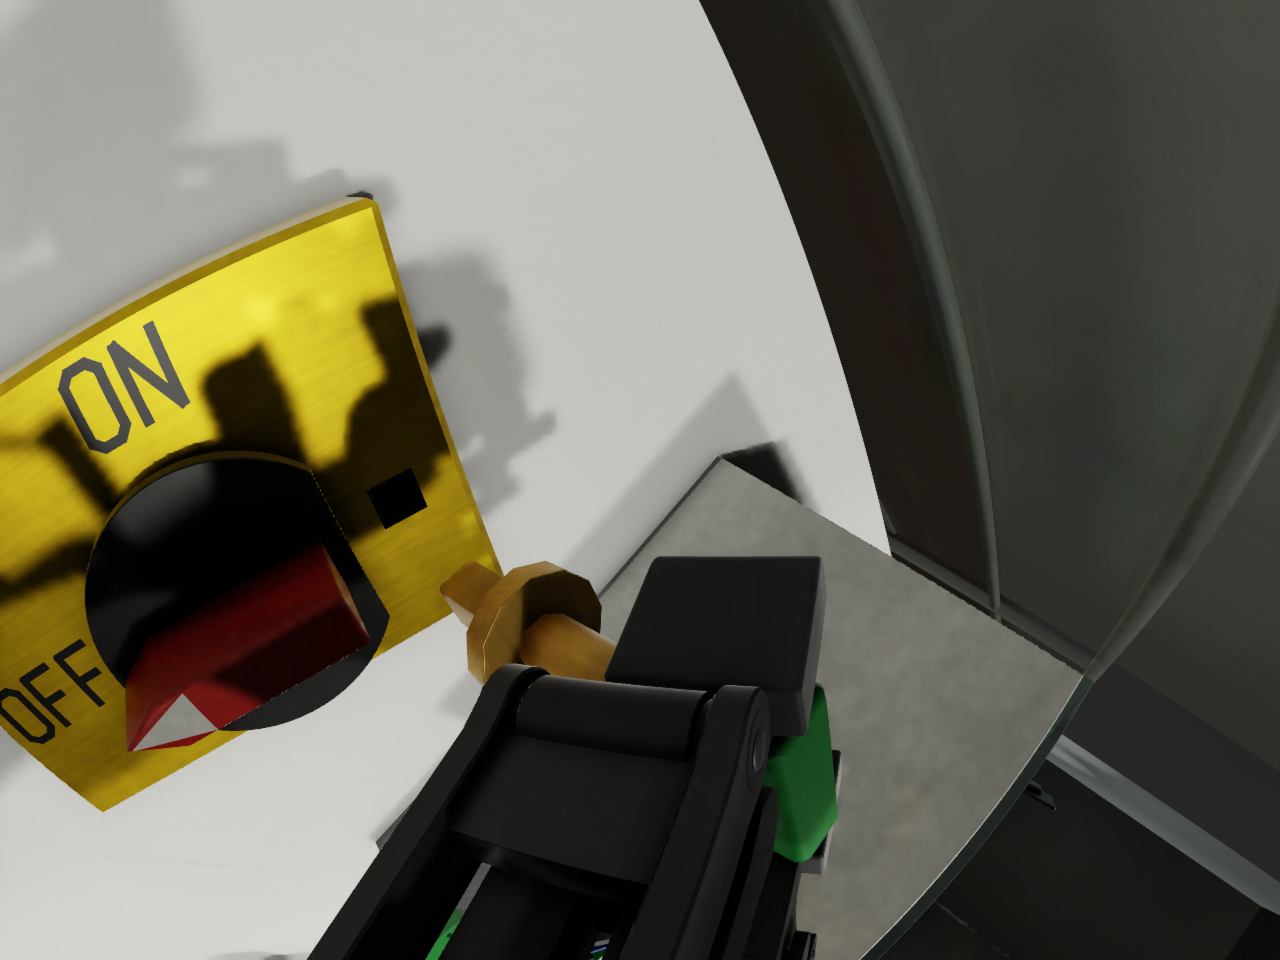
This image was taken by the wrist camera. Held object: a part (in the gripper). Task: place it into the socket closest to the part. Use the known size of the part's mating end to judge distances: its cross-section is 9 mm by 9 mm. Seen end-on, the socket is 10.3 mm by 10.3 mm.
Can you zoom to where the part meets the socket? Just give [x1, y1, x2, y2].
[330, 420, 640, 730]
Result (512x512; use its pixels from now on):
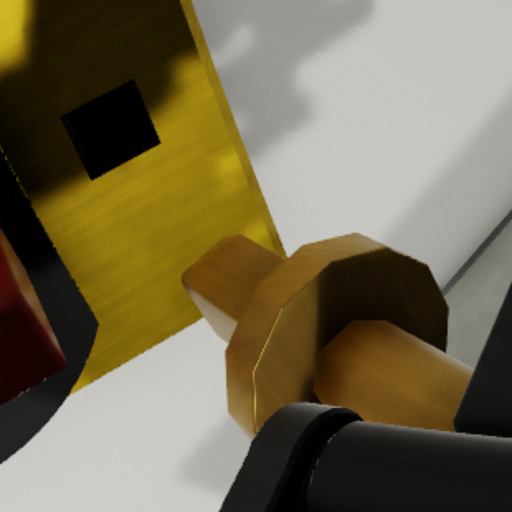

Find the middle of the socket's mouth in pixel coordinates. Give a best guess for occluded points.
[111, 130]

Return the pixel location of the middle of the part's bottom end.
[215, 276]

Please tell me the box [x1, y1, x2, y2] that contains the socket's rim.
[65, 83, 156, 176]

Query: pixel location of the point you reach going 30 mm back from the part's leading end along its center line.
[377, 380]

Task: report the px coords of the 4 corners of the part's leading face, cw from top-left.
[174, 274], [225, 230], [255, 278], [206, 321]

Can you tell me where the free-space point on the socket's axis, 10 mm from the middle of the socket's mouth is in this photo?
[133, 163]

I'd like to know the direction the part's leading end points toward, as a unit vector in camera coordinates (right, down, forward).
[-0.72, -0.20, 0.67]

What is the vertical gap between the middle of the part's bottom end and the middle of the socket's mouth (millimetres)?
36.0 mm

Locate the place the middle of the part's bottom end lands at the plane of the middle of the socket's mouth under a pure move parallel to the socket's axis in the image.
[120, 138]

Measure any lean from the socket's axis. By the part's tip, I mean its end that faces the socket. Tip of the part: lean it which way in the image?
Right

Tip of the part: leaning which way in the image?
Left

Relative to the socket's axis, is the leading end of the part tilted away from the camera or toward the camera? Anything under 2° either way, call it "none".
away

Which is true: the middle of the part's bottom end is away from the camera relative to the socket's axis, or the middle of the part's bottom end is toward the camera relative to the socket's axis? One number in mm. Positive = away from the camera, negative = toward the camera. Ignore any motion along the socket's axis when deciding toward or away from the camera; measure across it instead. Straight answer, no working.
2.0

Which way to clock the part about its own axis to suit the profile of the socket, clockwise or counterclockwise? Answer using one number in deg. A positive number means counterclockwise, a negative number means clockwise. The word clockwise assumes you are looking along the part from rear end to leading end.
-5

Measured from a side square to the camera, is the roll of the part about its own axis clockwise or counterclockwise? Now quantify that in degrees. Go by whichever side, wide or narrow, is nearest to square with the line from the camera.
clockwise, 19°
